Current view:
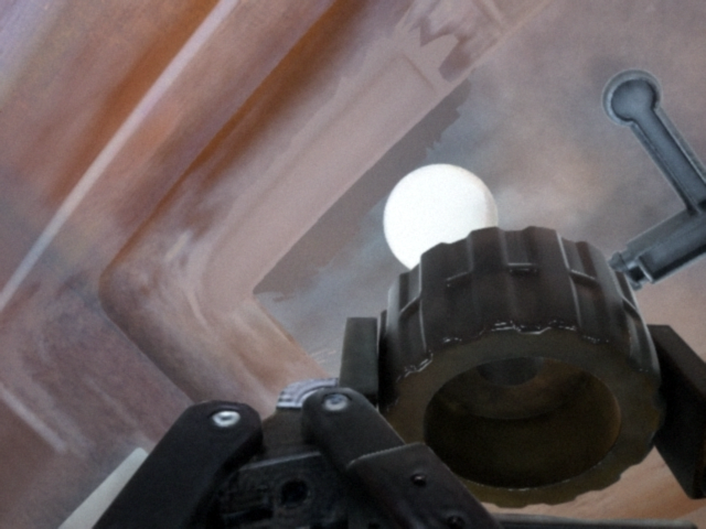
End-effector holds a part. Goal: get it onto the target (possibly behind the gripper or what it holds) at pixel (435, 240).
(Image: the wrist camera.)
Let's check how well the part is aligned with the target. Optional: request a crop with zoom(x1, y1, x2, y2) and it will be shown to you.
zoom(300, 100, 700, 500)
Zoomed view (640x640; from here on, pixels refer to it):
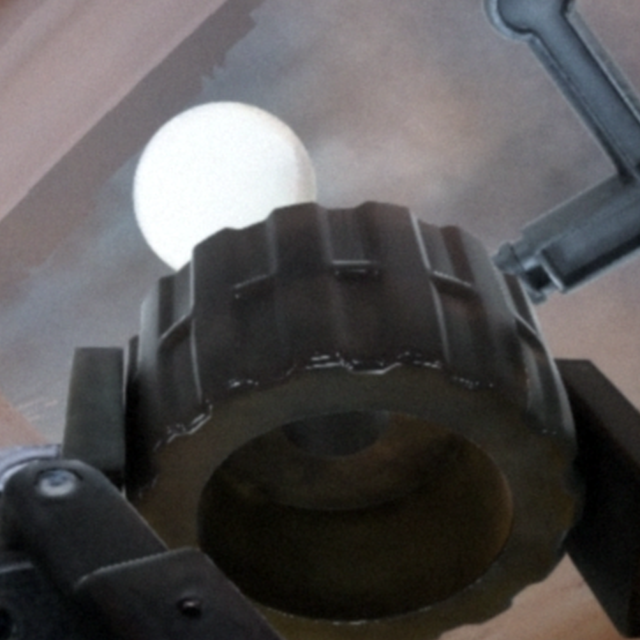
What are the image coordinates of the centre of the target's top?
[216, 224]
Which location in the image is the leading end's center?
[326, 364]
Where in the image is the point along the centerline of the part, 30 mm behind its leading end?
[349, 515]
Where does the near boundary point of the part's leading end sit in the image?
[358, 195]
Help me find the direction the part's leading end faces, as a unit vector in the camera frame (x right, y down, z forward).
[0.08, -0.58, 0.81]
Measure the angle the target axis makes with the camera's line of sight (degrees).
21 deg
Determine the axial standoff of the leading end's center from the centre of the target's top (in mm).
40 mm
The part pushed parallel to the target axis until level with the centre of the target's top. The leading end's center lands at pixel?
[324, 265]
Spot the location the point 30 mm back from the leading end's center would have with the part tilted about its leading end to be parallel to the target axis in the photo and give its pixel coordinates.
[328, 473]
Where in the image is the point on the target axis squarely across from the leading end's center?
[195, 313]
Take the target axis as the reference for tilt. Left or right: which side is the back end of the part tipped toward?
Right
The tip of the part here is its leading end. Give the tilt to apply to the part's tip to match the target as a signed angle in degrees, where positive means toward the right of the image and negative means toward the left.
+7°
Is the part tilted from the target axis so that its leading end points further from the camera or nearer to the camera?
Nearer
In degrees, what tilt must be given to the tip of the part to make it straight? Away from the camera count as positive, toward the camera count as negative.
+13°
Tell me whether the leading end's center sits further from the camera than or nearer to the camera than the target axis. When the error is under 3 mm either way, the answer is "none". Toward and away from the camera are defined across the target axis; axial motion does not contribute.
Further
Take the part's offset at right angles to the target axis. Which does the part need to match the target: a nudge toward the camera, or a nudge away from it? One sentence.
It needs a nudge toward the camera.
